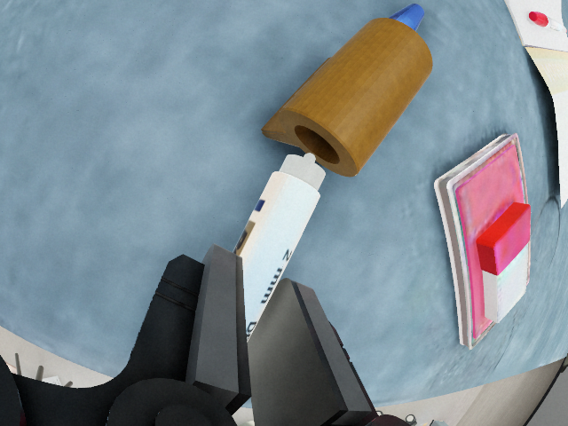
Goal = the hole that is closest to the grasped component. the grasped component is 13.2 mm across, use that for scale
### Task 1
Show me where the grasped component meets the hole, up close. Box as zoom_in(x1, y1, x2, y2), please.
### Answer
zoom_in(140, 80, 380, 320)
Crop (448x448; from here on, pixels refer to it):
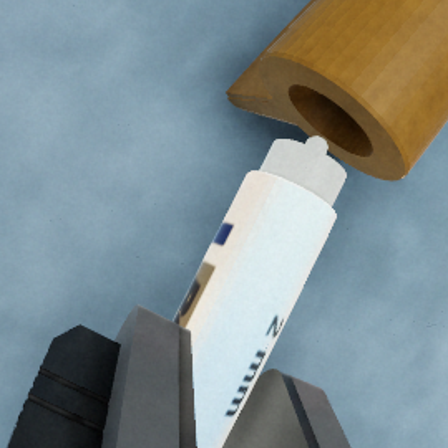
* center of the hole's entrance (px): (329, 121)
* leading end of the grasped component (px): (321, 137)
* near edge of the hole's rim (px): (341, 107)
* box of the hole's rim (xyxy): [288, 84, 373, 156]
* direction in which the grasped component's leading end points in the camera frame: [0.44, -0.89, 0.10]
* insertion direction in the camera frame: [0.63, -0.78, 0.05]
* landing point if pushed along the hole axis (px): (332, 124)
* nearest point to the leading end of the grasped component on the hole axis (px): (318, 135)
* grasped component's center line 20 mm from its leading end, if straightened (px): (227, 251)
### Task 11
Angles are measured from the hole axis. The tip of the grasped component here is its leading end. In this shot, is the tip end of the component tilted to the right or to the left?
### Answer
It's tilted to the left.
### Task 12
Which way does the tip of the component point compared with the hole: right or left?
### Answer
Left
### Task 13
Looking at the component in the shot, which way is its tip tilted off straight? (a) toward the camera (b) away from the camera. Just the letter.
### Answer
b
